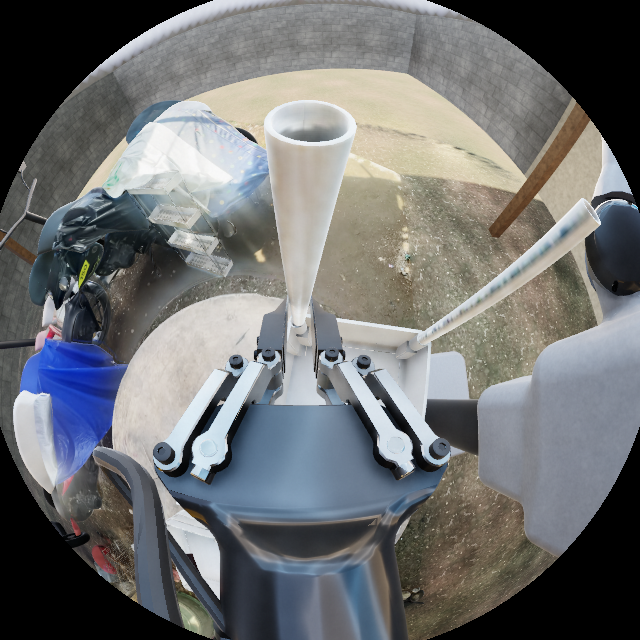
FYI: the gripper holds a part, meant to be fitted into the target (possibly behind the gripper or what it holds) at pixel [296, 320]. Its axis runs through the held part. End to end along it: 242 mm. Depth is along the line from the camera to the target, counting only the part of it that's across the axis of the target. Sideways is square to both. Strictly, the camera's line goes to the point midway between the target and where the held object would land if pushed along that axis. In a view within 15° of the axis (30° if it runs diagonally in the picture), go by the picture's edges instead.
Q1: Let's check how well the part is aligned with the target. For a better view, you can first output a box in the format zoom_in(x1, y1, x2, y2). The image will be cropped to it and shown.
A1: zoom_in(270, 280, 370, 380)
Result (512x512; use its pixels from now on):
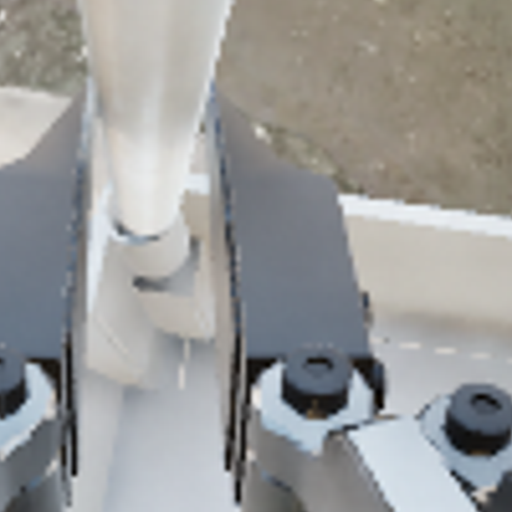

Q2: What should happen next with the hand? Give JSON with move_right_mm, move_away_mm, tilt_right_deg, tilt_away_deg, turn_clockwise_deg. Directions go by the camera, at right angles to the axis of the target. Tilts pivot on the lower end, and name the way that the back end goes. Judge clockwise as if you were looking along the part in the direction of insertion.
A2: {"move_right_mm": -2.3, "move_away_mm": 1.5, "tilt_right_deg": -3, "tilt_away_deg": 12, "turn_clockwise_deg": 0}
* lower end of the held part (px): [146, 204]
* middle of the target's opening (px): [137, 207]
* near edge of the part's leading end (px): [158, 233]
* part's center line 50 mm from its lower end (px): [148, 169]
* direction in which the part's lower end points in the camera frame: [-0.09, 0.12, 0.99]
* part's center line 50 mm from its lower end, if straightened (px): [114, 122]
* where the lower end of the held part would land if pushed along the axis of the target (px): [149, 209]
